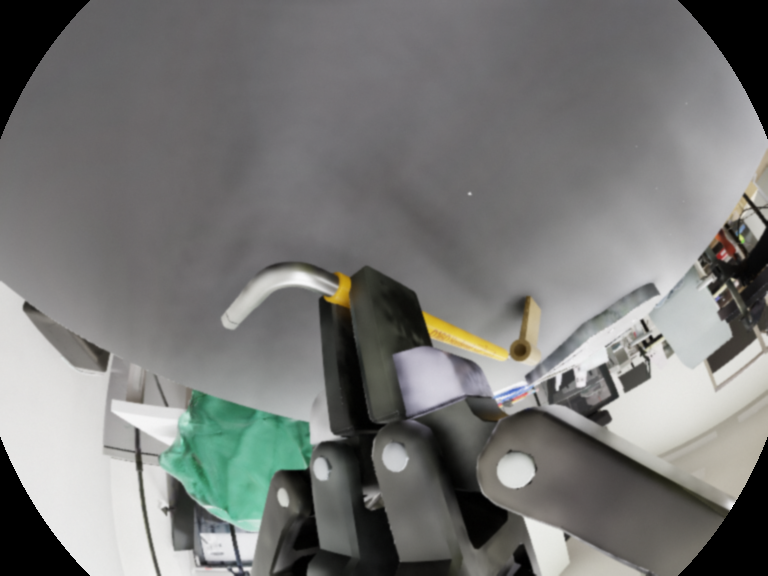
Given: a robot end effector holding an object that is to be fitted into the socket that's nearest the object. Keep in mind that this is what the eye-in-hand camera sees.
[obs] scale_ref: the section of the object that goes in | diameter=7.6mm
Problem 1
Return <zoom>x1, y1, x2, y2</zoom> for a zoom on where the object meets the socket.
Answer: <zoom>470, 310, 570, 410</zoom>
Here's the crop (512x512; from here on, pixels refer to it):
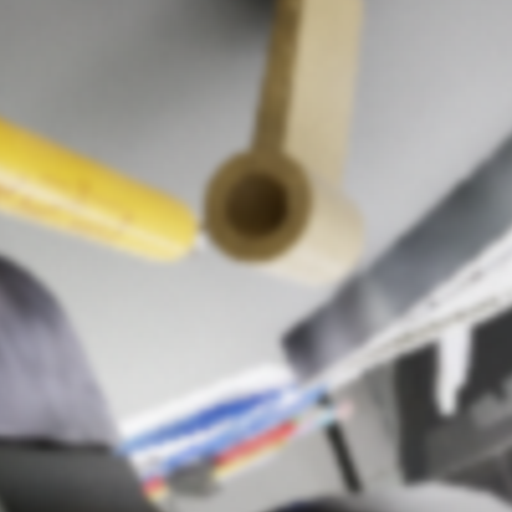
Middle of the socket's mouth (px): (256, 205)
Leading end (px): (193, 240)

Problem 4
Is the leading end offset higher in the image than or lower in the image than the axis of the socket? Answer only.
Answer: Lower

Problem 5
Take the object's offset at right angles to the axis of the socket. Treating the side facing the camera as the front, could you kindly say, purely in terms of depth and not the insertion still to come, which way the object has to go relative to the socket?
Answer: Toward the front

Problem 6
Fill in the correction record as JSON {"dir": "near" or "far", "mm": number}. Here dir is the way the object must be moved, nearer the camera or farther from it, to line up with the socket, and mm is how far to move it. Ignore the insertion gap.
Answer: {"dir": "near", "mm": 3.6}

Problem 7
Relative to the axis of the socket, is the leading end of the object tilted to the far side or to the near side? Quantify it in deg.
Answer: Far side, 0.2 deg
